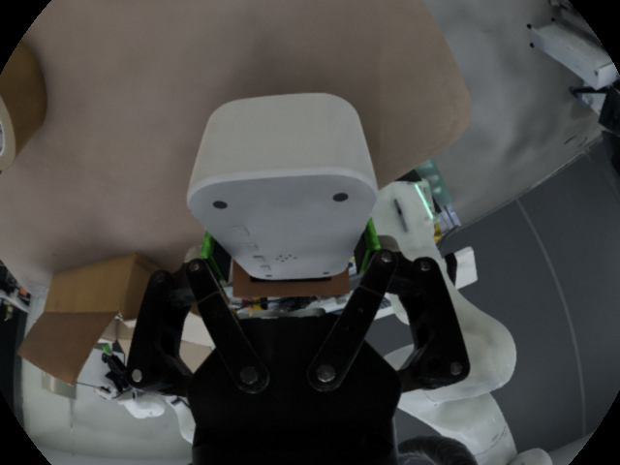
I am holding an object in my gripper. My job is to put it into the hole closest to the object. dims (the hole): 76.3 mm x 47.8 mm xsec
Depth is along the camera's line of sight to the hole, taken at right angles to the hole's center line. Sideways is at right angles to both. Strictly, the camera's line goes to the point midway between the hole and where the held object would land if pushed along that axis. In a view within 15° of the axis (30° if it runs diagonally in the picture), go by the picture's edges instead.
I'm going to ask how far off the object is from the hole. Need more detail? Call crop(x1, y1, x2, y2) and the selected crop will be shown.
crop(200, 20, 500, 320)
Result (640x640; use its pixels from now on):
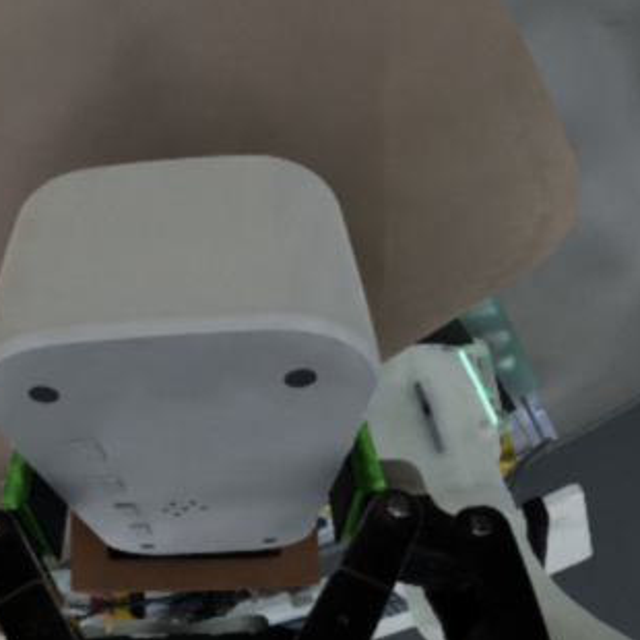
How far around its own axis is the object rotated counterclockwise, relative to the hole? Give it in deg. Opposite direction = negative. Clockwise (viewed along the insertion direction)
-0.5
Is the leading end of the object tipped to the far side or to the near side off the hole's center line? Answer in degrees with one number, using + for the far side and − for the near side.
+10.0
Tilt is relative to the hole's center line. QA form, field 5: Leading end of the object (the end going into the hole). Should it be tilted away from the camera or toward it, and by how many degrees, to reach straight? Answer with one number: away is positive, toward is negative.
-10.0°
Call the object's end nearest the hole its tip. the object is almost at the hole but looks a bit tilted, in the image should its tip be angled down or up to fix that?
its tip should be angled up.
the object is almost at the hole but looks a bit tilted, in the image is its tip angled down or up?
its tip is angled down.
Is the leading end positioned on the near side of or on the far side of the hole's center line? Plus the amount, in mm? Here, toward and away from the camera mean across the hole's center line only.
far side, 1 mm
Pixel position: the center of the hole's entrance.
(196, 503)
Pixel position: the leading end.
(208, 498)
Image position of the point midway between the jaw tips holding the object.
(193, 392)
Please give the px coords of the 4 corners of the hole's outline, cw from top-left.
(108, 445), (276, 452), (281, 557), (107, 559)
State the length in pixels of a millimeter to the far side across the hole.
2.2
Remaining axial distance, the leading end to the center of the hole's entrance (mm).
Can't tell exactly from this far: about 5 to 28 mm. A closer look would settle it.
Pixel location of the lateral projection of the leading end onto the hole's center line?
(206, 498)
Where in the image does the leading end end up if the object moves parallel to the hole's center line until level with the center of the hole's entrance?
(199, 503)
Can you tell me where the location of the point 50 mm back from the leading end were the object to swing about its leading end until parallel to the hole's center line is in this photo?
(249, 473)
